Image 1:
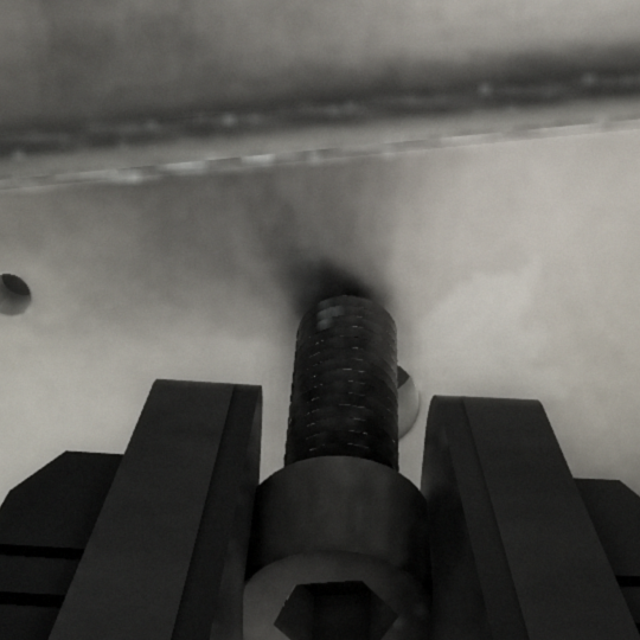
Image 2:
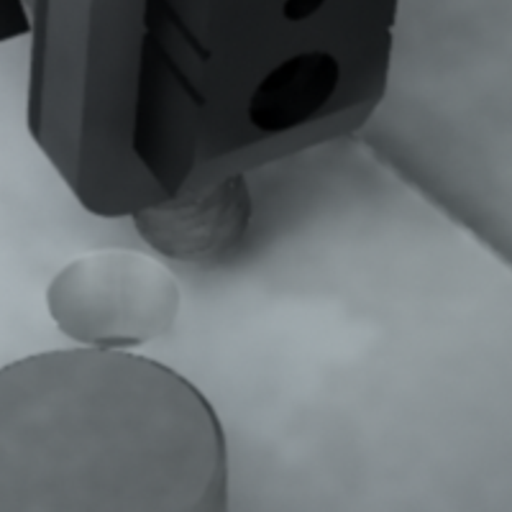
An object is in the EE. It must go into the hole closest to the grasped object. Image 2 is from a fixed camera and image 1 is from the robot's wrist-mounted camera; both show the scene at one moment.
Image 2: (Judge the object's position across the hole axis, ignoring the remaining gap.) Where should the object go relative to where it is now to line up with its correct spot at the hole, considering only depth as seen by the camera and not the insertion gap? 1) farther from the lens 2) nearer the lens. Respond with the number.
2
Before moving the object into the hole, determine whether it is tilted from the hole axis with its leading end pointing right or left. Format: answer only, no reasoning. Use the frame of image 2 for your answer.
right
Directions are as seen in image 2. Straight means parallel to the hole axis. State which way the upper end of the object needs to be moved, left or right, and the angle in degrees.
Right, 10 degrees
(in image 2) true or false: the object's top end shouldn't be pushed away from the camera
false
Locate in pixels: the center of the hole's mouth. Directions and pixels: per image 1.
(367, 403)
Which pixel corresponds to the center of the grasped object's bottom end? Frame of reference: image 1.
(346, 333)
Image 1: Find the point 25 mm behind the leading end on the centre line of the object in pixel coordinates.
(336, 578)
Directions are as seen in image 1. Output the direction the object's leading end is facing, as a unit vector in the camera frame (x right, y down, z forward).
[0.02, -0.55, 0.84]
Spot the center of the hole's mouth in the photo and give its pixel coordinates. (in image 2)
(113, 297)
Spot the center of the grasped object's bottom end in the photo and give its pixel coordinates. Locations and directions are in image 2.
(193, 213)
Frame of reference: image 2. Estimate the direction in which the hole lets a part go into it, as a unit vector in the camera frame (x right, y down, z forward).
[0.06, 0.72, 0.69]
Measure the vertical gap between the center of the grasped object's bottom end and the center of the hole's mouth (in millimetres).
2 mm
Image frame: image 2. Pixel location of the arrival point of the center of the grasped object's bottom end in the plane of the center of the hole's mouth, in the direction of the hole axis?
(194, 235)
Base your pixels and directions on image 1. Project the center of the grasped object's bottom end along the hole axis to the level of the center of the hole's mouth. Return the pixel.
(347, 321)
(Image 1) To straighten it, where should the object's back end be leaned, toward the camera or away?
It should be leaned toward the camera.
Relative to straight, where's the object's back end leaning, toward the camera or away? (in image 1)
It's leaning away from the camera.
